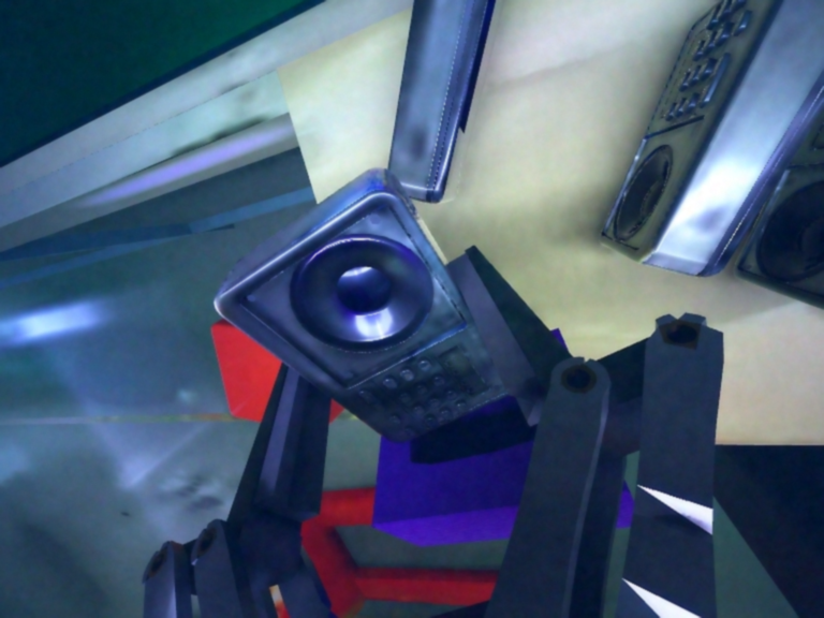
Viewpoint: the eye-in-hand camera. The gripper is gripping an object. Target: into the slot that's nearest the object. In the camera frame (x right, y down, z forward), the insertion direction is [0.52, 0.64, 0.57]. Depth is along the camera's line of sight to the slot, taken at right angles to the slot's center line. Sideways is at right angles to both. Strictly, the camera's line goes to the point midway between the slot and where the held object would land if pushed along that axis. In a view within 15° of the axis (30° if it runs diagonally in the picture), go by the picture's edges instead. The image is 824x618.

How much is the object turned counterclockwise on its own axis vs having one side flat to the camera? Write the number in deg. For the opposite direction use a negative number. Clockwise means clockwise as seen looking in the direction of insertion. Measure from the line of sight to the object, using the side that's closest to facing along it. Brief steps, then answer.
Across its leading end, its midline runs from (397, 423) to (505, 371)
Square to the camera, that would run from (403, 442) to (492, 356)
So it's rolled about 22° clockwise
=> -22

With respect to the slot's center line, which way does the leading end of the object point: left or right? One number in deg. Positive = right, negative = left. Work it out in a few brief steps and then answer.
Leading end at (448, 398)
50 mm back along its center line: (397, 341)
If it were straight, that would be at (395, 342)
The difference has a component of 2.0 px right
At about 2.37 px/mm, that's 2.0 / 2.37 = 0.8 mm
Its back end leans asin(0.8 / 50) = 1° that way, so its leading end points left
=> -1

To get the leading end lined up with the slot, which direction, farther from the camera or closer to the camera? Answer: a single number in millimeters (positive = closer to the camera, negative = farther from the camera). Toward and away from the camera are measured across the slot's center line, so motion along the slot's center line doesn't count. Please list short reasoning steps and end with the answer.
Leading end at (448, 398), slot at (469, 422)
Gap along the axis ≈ 14.9 mm
Pushed straight in, it lands at (461, 411)
Its miss has a component of 13.7 px farther from the camera
Scale that way ≈ 1.64 px/mm
Offset = 13.7 / 1.64 = 8.4 mm
=> 8.4

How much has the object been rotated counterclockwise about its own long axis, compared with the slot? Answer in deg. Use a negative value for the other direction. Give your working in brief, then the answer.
Across its leading end, its midline runs from (397, 423) to (505, 371)
Matched to the slot, that would run from (397, 413) to (508, 382)
So it's rolled about 11° counterclockwise
=> 11
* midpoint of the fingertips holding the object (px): (384, 306)
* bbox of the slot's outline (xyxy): [409, 375, 550, 469]
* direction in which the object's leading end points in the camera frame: [0.51, 0.65, 0.56]
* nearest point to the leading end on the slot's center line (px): (457, 409)
